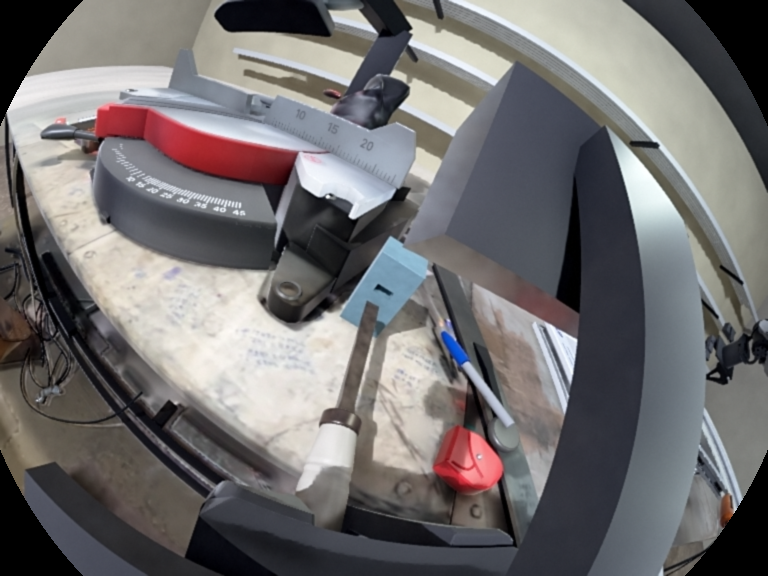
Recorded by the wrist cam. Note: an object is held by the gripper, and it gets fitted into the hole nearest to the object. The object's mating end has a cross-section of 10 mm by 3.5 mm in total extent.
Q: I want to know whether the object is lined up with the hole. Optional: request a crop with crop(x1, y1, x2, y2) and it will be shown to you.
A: crop(330, 260, 430, 360)
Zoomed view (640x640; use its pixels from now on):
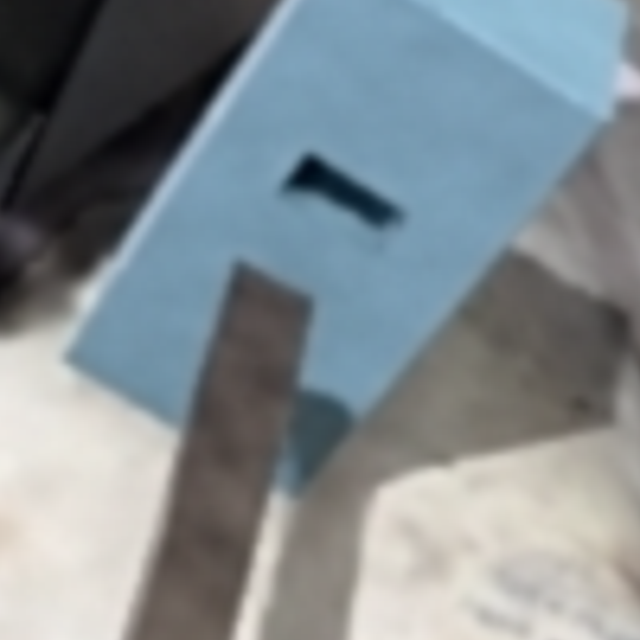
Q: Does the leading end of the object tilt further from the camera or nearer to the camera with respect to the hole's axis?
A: nearer
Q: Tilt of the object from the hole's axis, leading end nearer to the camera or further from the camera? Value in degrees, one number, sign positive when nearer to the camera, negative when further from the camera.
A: +5
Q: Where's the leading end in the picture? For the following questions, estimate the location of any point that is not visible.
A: [275, 280]
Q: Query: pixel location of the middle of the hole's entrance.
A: [341, 204]
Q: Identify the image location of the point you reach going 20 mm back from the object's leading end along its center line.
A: [241, 404]
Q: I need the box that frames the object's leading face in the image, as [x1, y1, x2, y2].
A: [234, 256, 316, 302]
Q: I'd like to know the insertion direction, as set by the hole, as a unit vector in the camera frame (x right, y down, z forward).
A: [0.20, -0.50, 0.84]
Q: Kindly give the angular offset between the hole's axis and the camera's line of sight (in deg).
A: 33°
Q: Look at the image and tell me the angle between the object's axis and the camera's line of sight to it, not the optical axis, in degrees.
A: 41°
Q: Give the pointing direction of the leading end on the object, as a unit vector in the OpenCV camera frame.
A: [0.15, -0.60, 0.79]
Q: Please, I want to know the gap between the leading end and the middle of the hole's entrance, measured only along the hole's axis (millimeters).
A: 18 mm
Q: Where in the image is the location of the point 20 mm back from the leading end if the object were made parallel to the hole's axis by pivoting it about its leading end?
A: [231, 387]
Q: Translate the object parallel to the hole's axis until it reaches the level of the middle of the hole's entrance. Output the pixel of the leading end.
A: [310, 196]
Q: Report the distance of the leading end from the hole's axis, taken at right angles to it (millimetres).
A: 4 mm
